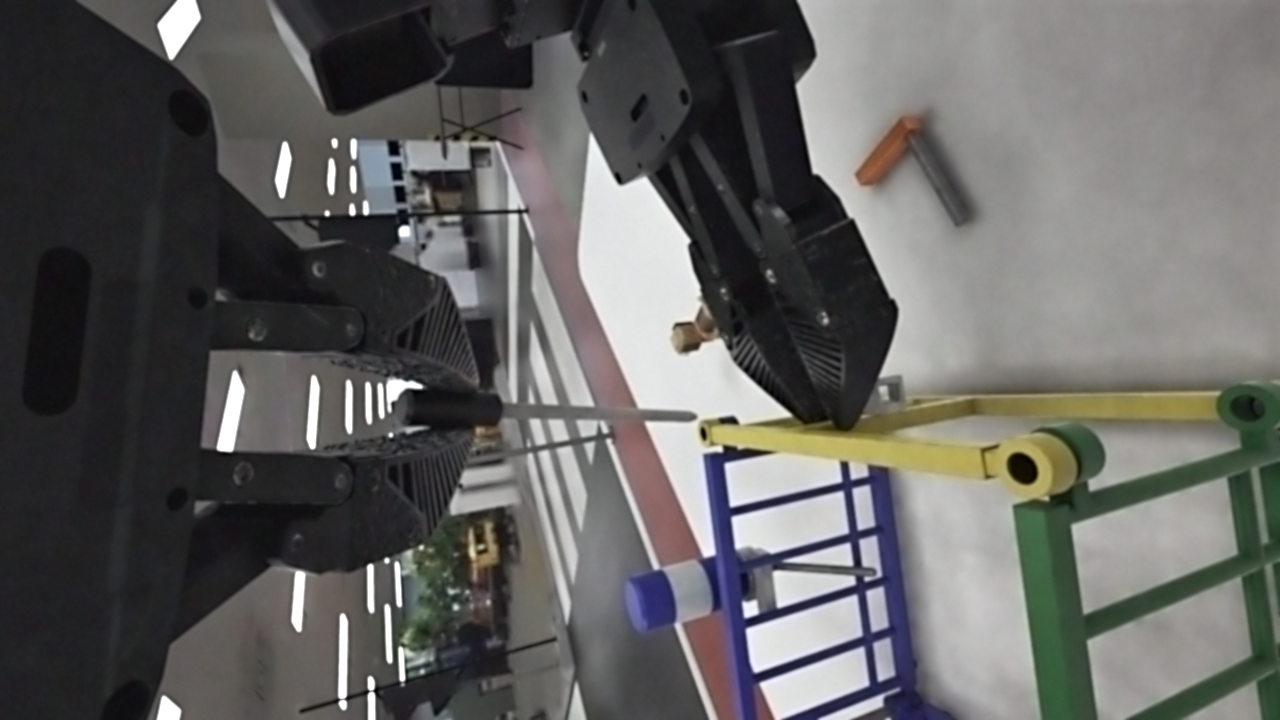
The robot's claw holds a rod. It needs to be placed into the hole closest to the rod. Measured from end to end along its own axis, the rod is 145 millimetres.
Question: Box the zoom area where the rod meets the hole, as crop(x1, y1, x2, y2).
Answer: crop(630, 360, 730, 460)
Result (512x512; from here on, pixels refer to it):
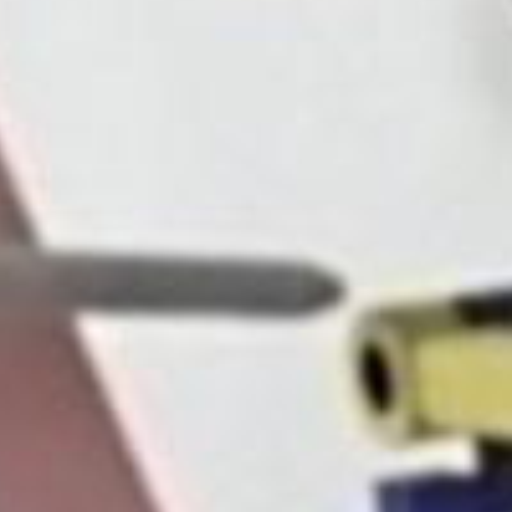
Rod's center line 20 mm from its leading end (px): [191, 286]
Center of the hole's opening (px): [375, 378]
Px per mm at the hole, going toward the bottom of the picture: 10.4

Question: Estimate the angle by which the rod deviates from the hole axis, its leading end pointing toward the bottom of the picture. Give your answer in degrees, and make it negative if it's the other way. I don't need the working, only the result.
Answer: 7
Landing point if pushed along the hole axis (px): [364, 286]

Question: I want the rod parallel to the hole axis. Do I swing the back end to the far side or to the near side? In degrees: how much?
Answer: 25° to the far side

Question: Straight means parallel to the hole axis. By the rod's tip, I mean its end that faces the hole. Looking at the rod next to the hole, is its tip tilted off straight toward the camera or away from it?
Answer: Its tip is tilted off away from the camera.
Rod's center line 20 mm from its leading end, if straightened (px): [144, 322]
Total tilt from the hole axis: 26°
